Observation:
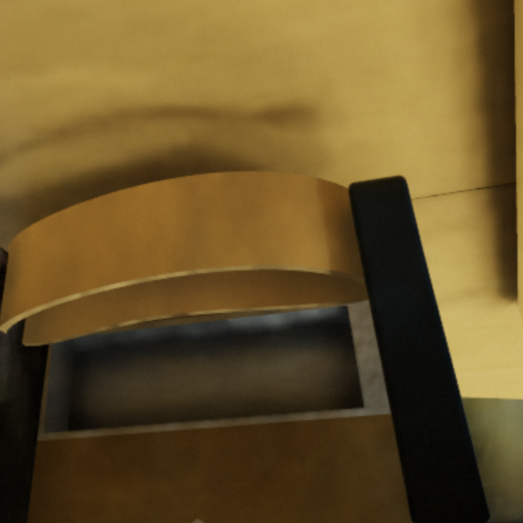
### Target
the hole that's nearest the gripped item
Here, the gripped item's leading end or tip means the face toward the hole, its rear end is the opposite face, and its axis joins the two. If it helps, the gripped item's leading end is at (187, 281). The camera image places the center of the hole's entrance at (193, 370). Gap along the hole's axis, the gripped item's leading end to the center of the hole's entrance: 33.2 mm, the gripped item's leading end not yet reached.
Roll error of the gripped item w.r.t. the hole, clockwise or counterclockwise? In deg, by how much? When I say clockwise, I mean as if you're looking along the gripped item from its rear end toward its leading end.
1° counterclockwise
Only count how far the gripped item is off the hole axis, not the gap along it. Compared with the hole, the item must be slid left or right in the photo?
Left
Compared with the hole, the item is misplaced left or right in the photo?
Right
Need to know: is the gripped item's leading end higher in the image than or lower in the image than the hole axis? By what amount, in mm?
3.8 mm higher
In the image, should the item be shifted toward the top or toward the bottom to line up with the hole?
Toward the bottom
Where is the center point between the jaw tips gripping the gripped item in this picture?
(180, 223)
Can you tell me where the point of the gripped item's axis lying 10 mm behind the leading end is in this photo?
(166, 256)
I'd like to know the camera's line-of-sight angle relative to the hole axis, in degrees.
21
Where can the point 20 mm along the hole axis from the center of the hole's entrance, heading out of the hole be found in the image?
(158, 339)
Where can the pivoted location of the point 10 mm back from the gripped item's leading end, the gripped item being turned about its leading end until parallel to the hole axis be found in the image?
(166, 256)
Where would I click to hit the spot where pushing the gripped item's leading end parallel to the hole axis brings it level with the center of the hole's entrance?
(240, 344)
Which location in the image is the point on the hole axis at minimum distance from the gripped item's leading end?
(130, 313)
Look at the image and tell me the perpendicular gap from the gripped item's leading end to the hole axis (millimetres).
9.7
